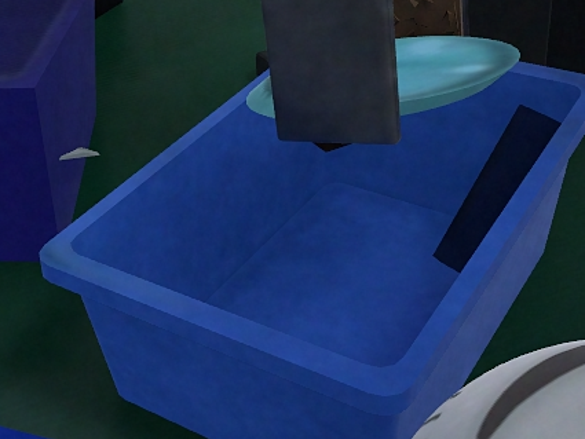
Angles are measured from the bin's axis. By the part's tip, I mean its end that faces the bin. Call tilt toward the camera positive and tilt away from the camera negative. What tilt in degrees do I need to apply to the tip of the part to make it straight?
-10.7°

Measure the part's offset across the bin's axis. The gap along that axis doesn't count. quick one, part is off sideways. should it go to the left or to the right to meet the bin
to the left

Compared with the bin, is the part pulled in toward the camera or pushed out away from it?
Pushed out

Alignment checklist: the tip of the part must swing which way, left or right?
left

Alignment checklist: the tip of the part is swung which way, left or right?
right

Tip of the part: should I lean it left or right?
Left.
